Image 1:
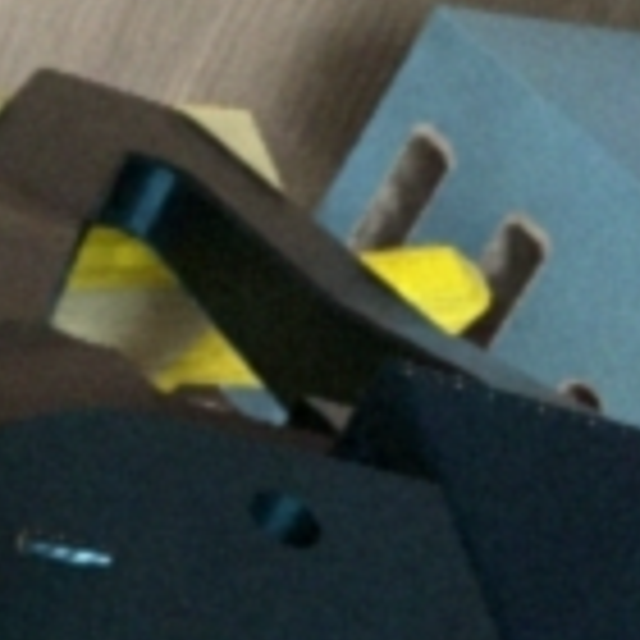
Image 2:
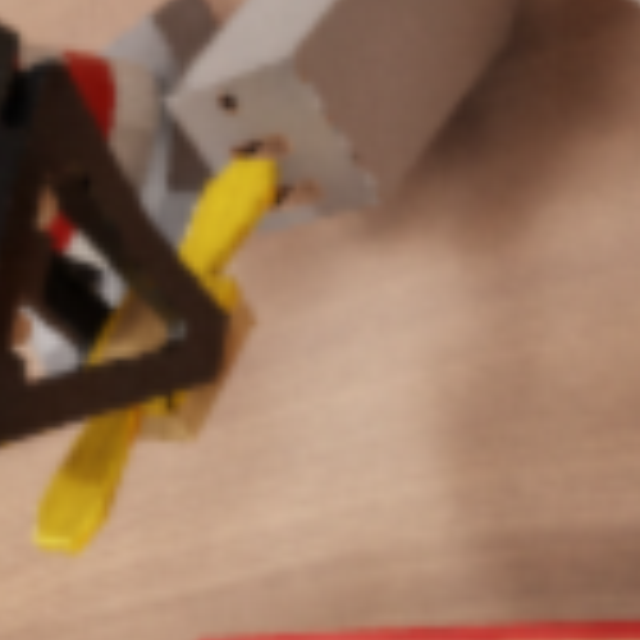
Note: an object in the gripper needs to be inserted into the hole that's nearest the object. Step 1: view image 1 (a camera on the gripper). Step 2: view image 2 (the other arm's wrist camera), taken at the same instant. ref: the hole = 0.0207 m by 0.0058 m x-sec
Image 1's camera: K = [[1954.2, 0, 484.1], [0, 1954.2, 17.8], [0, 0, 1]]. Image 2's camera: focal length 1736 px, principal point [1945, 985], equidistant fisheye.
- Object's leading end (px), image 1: [447, 315]
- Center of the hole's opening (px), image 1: [478, 315]
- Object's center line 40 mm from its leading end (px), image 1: [131, 328]
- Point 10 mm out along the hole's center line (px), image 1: [416, 320]
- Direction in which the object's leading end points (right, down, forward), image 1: [0.65, 0.09, 0.76]
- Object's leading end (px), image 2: [259, 163]
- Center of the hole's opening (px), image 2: [260, 150]
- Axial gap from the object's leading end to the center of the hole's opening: 3 mm
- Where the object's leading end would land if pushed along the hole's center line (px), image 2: [265, 154]
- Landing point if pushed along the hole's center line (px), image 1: [464, 314]

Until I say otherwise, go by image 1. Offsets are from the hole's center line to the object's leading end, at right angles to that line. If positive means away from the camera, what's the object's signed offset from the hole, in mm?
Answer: +2 mm

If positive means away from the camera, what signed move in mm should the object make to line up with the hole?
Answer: -2 mm

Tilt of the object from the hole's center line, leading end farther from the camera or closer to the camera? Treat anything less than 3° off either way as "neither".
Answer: Closer

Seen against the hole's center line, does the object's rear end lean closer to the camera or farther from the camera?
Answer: Farther

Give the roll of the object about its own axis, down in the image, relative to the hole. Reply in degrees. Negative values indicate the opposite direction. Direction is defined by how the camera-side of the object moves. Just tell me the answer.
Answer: 19

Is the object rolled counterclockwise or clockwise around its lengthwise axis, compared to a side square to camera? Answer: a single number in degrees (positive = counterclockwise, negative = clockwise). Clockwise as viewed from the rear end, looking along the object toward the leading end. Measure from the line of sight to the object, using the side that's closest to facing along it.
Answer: 30

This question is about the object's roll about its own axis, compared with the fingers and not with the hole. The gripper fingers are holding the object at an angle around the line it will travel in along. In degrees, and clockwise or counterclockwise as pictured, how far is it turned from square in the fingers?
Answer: 18 degrees, clockwise

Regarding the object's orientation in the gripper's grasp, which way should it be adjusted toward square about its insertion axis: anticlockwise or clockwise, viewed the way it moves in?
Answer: Anticlockwise
